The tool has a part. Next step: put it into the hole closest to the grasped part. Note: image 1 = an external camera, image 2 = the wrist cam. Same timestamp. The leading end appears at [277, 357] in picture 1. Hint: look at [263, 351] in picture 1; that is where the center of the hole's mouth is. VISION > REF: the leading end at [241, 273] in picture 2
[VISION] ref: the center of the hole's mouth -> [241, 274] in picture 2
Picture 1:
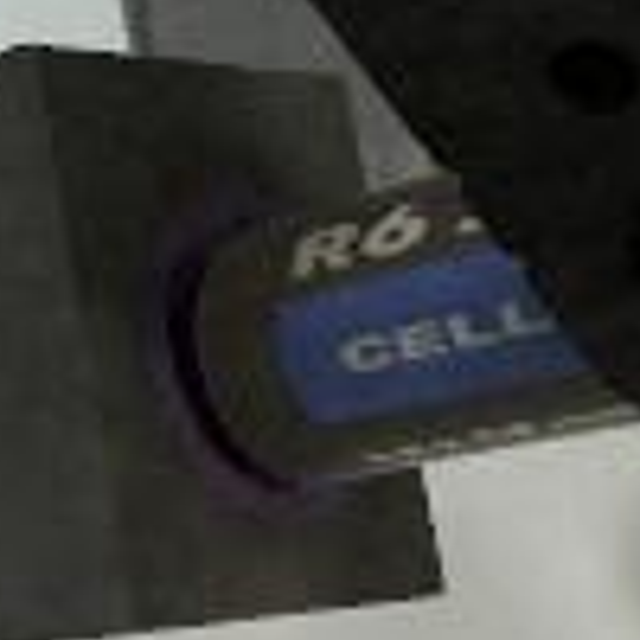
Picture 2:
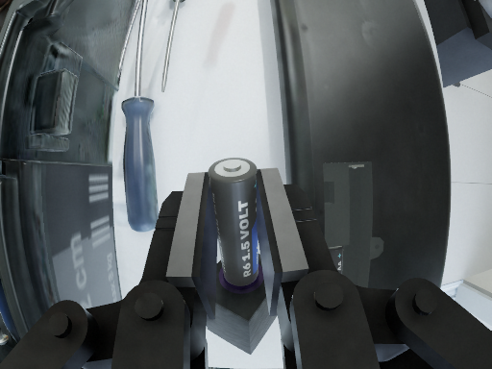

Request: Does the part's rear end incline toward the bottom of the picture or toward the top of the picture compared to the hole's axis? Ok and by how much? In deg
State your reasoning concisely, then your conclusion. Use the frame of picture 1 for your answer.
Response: Leading end at [277, 357]
10 mm back along its center line: [440, 317]
If it were straight, that would be at [439, 318]
The difference has a component of 0.4 px toward the top of the picture
At about 20.16 px/mm, that's 0.4 / 20.16 = 0.0 mm
Its rear end leans asin(0.0 / 10) = 0° that way
Final answer: 0 degrees
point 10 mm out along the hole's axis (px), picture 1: [424, 312]
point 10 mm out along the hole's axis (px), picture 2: [240, 259]
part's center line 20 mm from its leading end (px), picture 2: [238, 239]
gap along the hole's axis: 0.5 mm
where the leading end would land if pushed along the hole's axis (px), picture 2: [241, 273]
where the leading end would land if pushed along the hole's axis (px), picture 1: [270, 358]
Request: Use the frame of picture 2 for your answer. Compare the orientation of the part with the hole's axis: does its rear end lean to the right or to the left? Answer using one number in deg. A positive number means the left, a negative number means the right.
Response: 0
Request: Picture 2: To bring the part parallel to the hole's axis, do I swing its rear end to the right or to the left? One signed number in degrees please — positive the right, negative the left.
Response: 0
